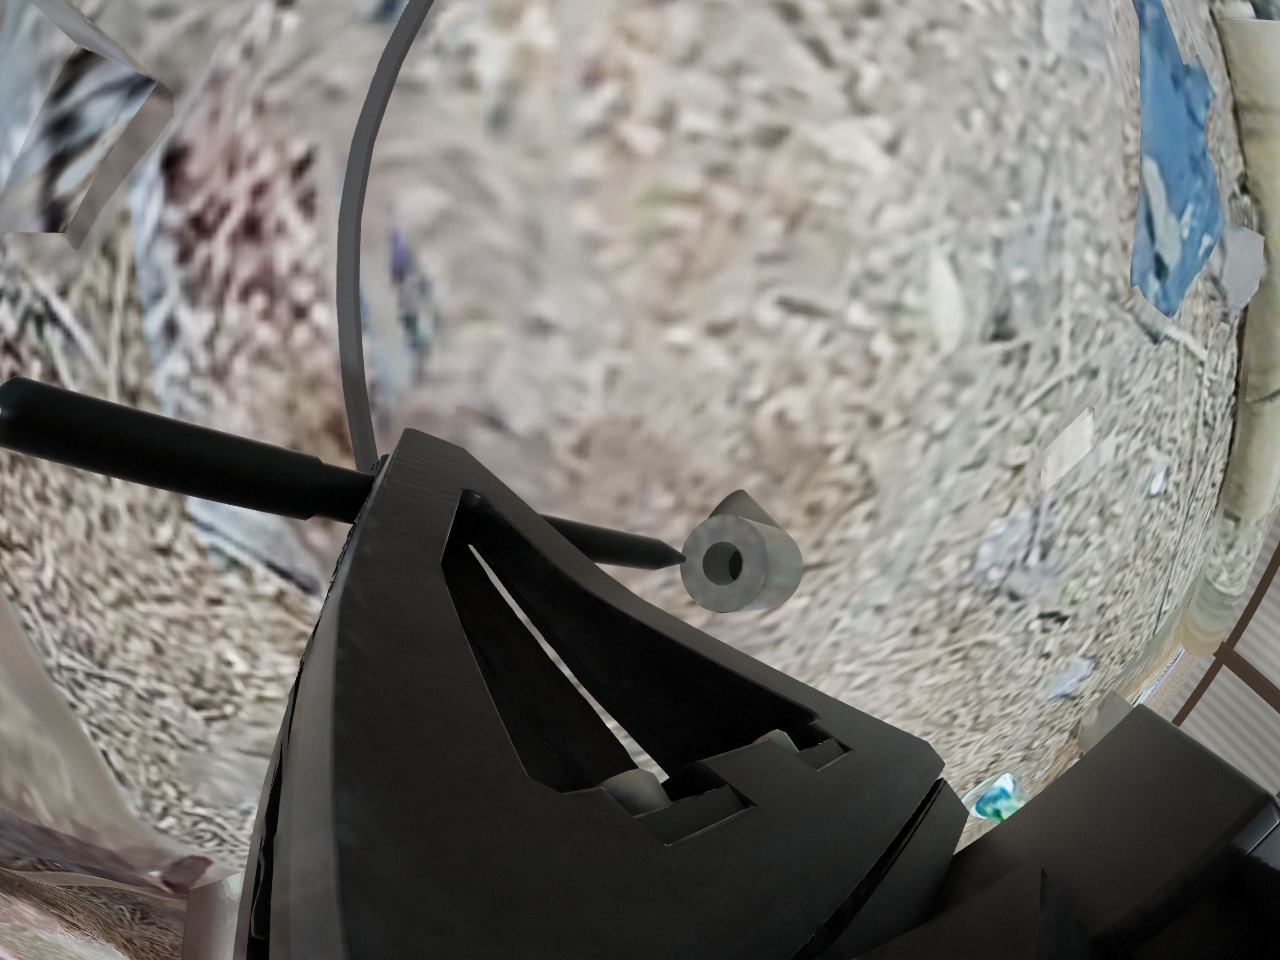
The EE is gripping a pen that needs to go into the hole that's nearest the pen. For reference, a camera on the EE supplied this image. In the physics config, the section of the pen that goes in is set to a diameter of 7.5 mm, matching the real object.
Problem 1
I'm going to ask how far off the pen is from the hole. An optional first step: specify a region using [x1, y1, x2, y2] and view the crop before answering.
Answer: [590, 470, 790, 670]
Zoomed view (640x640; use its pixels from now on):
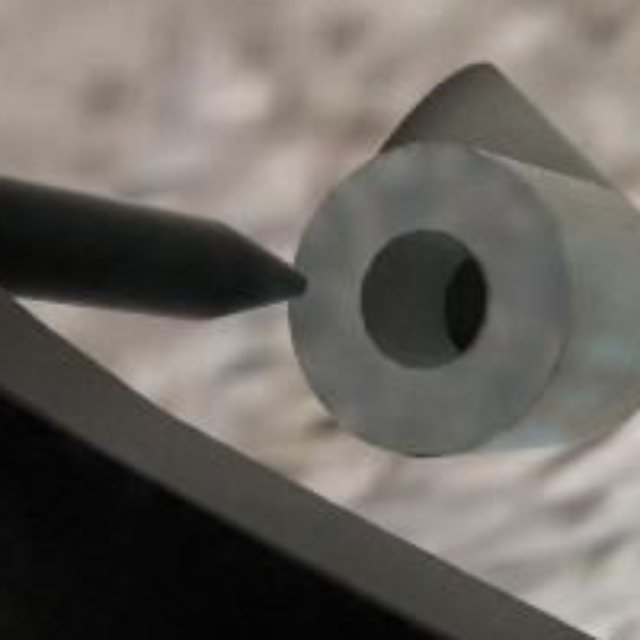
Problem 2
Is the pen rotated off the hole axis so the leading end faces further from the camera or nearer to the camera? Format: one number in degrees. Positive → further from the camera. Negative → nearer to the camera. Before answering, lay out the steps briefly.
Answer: If it were straight, the pen would be seen about 29° from end-on
It's seen about 34° from end-on
Its tail end leans 34 - 29 = 5° further from the camera, so its leading end points nearer to the camera
Final answer: -5
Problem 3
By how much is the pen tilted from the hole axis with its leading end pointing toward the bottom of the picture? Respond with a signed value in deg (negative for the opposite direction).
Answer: 2
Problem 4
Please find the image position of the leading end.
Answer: (308, 286)
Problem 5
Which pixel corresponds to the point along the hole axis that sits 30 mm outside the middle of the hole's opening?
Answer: (246, 280)
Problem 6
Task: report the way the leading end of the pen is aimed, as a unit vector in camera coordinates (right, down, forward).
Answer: [0.61, 0.20, 0.76]
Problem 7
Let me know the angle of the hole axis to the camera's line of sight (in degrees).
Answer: 25 deg
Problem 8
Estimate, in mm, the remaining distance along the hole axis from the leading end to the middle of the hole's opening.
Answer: 20.6 mm
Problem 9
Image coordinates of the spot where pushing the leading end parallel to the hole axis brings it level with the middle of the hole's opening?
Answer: (422, 298)
